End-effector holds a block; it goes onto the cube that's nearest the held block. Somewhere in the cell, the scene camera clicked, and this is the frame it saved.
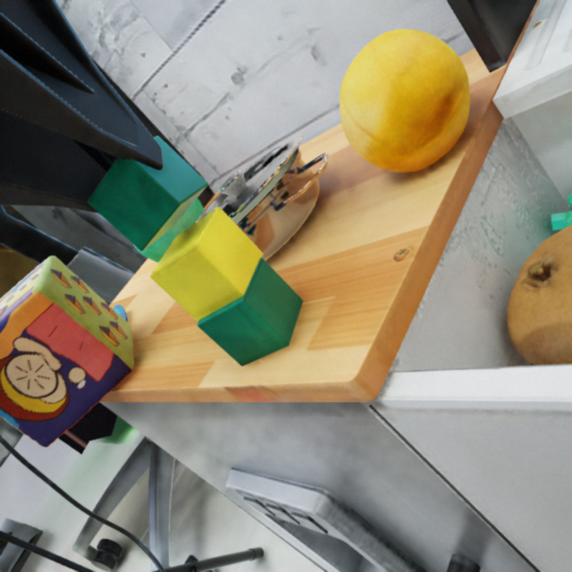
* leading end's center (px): (176, 217)
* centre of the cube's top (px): (183, 240)
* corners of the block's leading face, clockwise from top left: (180, 204), (209, 183), (172, 227), (141, 252)
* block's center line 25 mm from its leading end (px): (130, 174)
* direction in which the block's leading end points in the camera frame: [0.72, 0.68, 0.12]
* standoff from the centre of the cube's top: 9 mm
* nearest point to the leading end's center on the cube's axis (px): (168, 225)
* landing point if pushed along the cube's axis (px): (191, 232)
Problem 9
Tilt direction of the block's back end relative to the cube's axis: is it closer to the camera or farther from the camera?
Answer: farther
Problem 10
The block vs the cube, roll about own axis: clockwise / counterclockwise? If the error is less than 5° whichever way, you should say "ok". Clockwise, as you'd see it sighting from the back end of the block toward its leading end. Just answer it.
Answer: counterclockwise
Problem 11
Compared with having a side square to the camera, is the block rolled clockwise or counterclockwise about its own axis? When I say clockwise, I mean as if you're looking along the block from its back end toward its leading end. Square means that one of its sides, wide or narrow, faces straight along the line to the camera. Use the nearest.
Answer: clockwise
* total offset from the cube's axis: 5 mm
